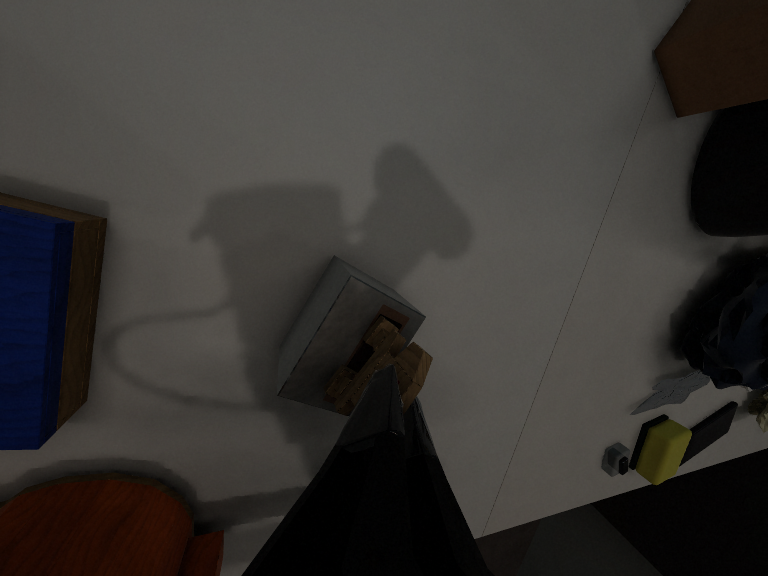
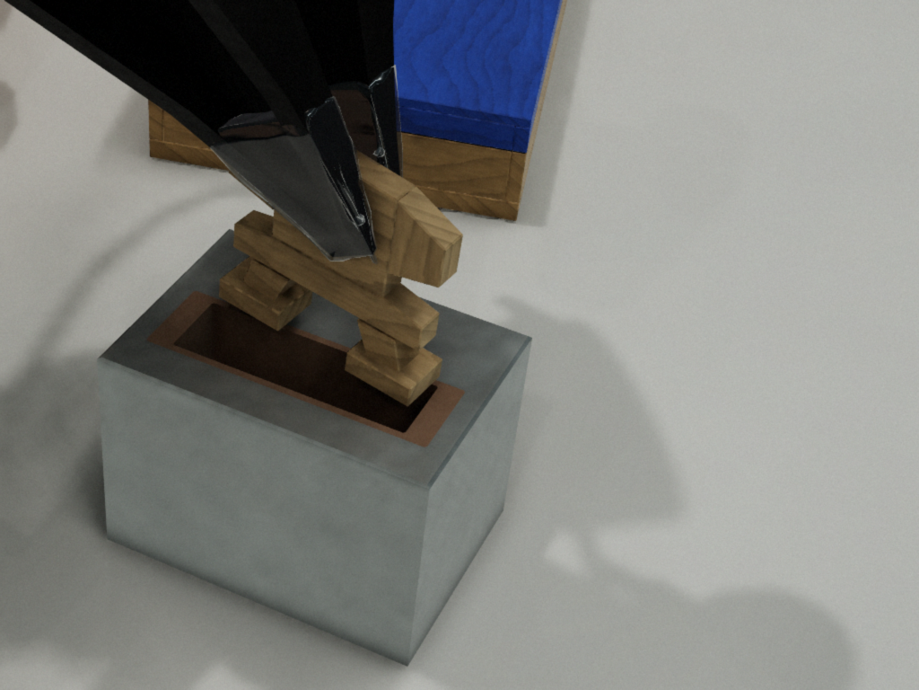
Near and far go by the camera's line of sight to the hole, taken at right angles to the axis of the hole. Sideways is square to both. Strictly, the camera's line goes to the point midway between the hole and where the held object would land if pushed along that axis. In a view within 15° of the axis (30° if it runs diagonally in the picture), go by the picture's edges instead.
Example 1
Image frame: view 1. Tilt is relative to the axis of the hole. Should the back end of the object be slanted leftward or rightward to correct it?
It should be slanted leftward.

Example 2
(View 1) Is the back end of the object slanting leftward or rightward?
It slants rightward.

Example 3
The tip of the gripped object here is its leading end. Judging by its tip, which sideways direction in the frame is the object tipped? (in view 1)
Left

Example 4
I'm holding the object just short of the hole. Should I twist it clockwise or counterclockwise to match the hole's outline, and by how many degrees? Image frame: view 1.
Counterclockwise, 9.1 degrees.

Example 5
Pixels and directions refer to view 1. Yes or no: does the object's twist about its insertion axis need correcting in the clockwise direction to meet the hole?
No

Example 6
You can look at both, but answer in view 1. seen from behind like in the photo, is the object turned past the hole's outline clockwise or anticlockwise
clockwise

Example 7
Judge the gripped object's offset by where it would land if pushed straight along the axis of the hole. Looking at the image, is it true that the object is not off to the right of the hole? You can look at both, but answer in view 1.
Yes

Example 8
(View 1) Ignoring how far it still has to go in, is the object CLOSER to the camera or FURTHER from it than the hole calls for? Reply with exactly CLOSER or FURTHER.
CLOSER

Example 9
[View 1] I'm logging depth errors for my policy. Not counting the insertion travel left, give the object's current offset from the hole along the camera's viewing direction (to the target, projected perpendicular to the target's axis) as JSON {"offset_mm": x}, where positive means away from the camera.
{"offset_mm": -6.0}
